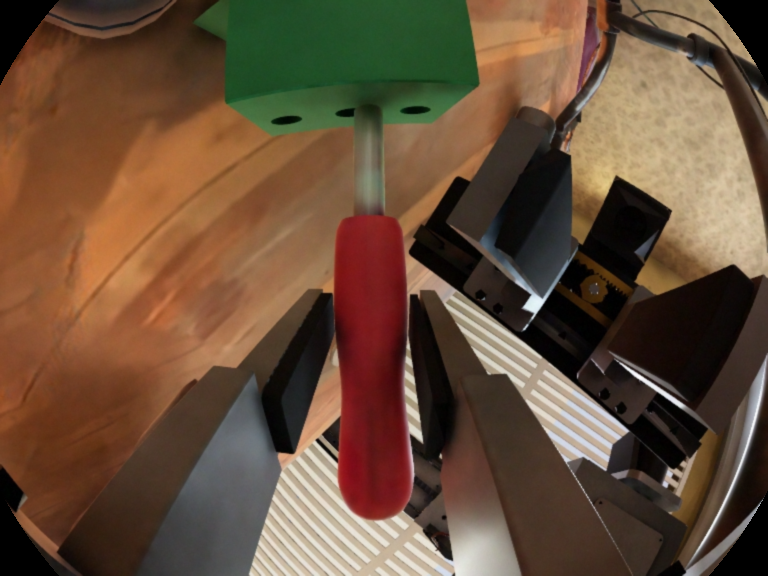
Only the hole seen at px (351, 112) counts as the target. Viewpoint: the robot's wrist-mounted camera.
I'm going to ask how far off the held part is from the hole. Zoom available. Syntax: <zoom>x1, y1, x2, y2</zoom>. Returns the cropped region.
<zoom>300, 90, 440, 230</zoom>
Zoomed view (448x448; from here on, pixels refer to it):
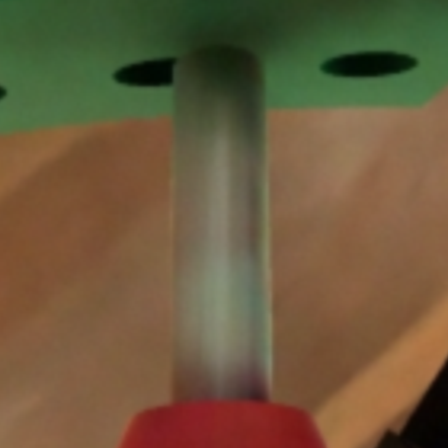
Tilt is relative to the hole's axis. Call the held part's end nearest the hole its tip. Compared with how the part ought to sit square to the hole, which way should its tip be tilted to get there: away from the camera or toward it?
Toward it
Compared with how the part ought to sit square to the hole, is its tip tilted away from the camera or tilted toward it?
Away from the camera
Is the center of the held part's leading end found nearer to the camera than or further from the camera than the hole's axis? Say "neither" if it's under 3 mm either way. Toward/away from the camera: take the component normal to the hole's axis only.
Nearer
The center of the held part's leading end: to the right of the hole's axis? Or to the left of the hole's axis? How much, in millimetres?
Right, 5 mm
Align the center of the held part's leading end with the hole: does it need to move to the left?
Yes
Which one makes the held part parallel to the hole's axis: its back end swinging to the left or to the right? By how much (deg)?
Right, 4°
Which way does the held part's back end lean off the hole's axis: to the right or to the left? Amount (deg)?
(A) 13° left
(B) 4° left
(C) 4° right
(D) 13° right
B
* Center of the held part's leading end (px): [219, 67]
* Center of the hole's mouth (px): [163, 72]
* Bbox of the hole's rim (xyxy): [112, 58, 214, 86]
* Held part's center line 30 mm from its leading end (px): [221, 405]
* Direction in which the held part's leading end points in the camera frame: [-0.02, -1.00, -0.03]
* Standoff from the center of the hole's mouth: 2 mm
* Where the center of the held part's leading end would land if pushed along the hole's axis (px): [217, 46]
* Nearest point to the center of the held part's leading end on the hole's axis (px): [164, 92]
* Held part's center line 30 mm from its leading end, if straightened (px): [245, 411]
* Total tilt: 17°
